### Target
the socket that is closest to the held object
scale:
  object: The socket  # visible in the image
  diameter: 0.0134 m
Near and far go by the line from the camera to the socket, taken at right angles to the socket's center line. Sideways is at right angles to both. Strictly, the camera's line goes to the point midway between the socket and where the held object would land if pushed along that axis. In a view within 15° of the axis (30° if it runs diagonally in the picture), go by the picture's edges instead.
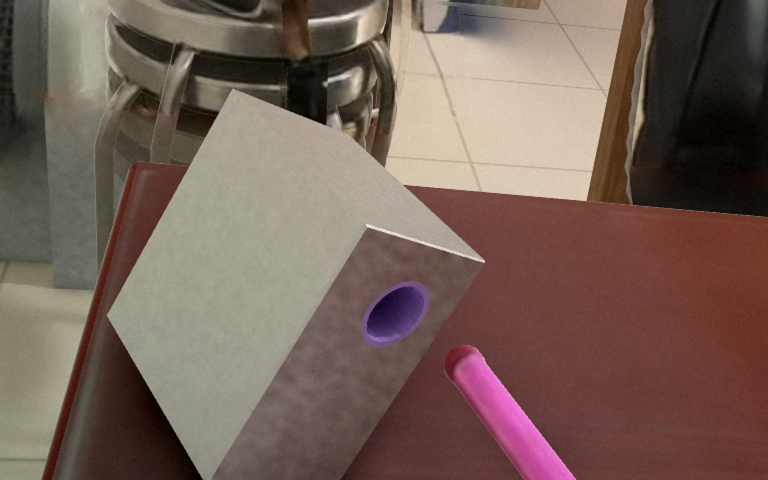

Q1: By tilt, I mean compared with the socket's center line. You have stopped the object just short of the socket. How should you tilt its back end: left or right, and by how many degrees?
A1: Right, 5°
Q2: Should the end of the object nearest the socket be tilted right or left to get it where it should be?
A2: left
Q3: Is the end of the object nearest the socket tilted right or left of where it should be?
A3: right
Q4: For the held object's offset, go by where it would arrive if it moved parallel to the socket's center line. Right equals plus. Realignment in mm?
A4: -3.3 mm
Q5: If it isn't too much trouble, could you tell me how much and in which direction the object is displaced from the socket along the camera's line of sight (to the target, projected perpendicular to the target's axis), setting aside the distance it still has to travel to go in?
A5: 6.2 mm away from the camera
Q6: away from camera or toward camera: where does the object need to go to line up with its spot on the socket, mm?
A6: toward camera, 6.2 mm
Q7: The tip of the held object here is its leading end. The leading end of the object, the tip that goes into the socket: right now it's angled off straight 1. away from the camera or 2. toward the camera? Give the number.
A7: 2
